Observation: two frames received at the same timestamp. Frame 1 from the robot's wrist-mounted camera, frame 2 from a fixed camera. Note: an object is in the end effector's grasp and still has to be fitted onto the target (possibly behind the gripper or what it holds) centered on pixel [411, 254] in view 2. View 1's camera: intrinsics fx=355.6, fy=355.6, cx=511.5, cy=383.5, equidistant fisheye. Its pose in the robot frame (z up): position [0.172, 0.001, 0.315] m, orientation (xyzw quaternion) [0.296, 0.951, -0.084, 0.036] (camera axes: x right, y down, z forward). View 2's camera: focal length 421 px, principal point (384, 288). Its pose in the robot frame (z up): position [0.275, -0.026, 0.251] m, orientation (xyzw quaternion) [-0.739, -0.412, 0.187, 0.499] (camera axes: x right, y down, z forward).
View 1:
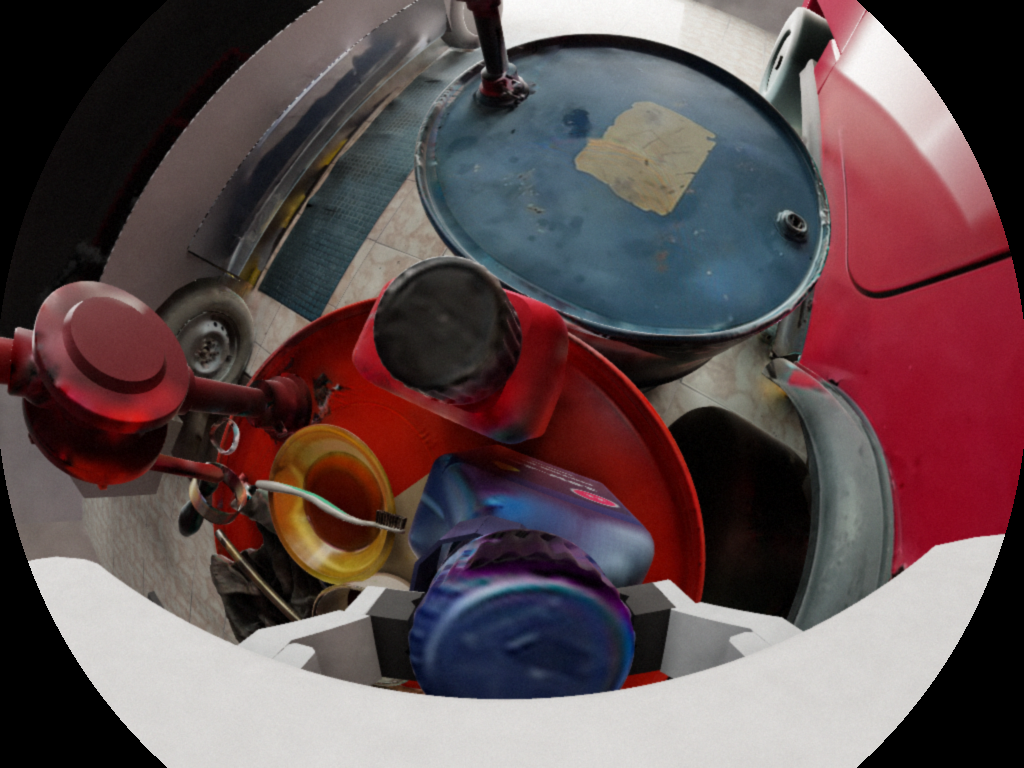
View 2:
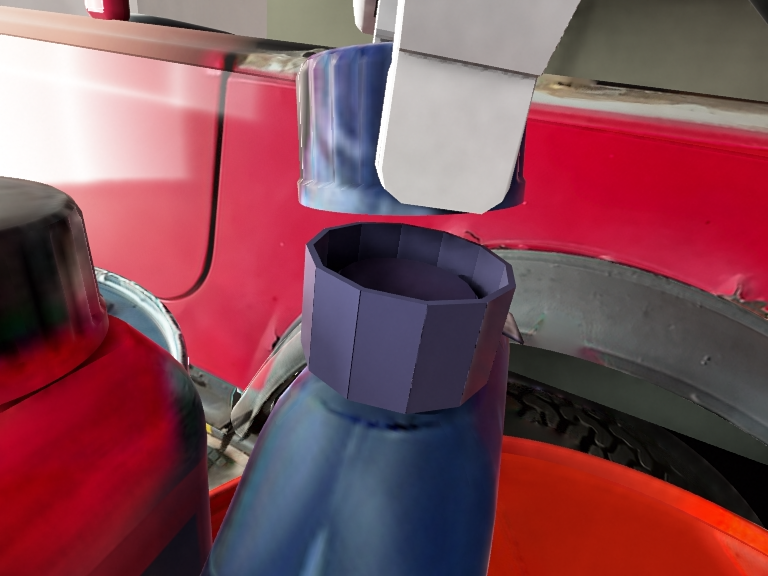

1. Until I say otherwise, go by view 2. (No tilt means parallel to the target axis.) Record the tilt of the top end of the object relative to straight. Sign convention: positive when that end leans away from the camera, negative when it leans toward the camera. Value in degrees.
5.8°
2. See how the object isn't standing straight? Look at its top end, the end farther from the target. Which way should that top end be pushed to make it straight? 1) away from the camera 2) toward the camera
2
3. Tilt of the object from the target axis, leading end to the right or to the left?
Right
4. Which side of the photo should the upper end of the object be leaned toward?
The right.
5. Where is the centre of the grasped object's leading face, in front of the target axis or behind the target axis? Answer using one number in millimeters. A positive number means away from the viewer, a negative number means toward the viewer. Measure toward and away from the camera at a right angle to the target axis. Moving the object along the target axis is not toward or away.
13
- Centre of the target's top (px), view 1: (478, 600)
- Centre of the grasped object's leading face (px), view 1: (519, 616)
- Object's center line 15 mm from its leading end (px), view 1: (521, 639)
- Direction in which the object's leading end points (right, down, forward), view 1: [0.00, 0.28, 0.96]
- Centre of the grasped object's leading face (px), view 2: (409, 197)
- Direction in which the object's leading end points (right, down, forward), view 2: [0.01, 0.94, 0.33]
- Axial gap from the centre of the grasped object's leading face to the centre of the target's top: 9 mm
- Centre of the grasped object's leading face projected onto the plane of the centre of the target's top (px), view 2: (403, 233)
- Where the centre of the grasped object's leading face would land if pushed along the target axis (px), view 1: (522, 602)
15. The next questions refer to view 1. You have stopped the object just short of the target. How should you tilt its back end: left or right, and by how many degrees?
Left, 4.4°
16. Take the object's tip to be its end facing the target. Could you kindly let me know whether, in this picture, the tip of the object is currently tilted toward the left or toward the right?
The tip is tilted toward the left.
